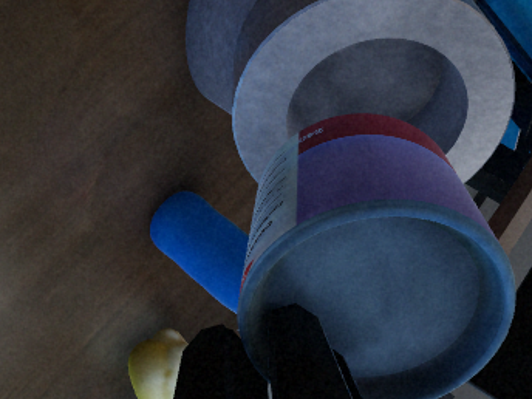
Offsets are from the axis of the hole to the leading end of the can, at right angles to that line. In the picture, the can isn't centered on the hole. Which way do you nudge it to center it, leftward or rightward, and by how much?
Rightward, 15 mm

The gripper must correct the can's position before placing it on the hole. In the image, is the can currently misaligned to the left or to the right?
To the left

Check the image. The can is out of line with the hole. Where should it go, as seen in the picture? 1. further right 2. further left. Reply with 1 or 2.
1

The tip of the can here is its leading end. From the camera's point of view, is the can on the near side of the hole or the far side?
The far side.

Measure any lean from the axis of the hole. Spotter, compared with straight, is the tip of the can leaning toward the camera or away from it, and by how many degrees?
Away from the camera, 15°

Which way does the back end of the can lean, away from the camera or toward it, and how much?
Toward the camera, 15 degrees.
